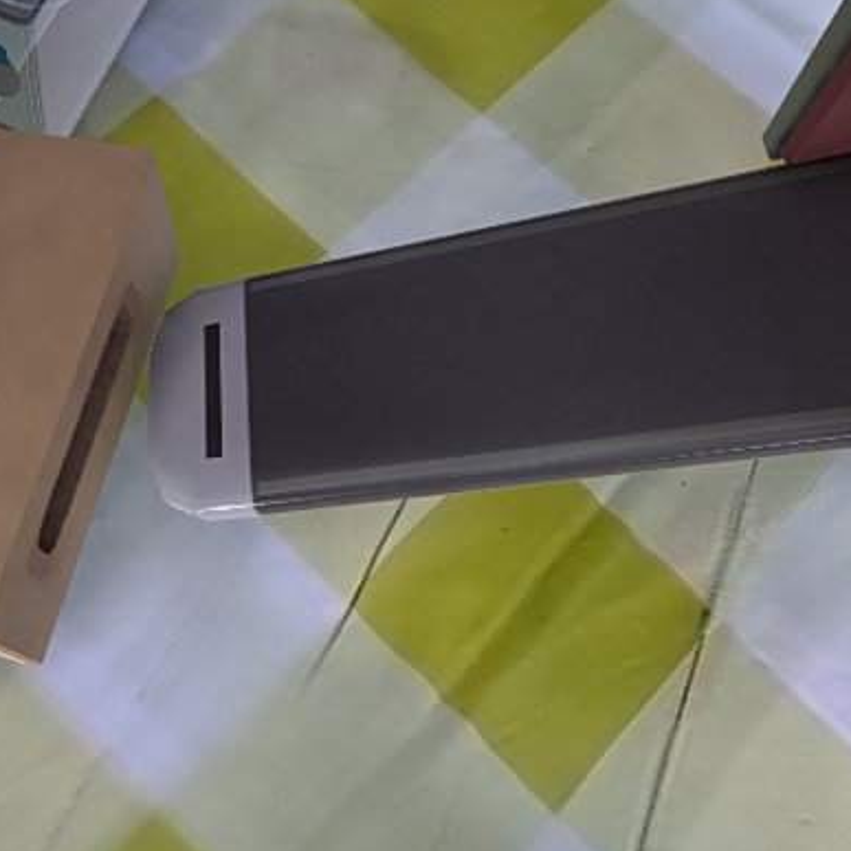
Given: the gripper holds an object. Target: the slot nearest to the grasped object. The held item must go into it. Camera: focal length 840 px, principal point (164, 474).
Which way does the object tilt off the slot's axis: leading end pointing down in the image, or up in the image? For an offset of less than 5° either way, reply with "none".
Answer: down
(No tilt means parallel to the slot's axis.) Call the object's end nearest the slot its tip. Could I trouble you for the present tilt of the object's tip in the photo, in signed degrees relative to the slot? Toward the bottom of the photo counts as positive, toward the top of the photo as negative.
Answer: +20°
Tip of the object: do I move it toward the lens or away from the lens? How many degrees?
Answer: Toward the lens, 5°
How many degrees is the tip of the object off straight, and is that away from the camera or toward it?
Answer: 5°, away from the camera
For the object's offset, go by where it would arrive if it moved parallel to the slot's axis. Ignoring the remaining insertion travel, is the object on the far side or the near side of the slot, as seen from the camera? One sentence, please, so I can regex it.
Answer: It is on the far side.
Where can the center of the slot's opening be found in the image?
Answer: (87, 426)
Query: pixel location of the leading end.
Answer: (153, 409)
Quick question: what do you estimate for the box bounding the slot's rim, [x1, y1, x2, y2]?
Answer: [33, 297, 133, 558]
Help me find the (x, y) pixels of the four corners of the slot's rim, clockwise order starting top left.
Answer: (122, 297), (133, 324), (51, 558), (33, 544)
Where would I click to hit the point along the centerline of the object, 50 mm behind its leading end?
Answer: (546, 344)
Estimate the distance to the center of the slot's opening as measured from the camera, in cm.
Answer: 10.9 cm
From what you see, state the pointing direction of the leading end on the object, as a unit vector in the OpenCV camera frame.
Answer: [-0.93, 0.13, 0.34]
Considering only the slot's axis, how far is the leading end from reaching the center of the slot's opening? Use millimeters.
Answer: 5 mm
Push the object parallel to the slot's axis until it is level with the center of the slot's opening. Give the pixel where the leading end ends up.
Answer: (117, 401)
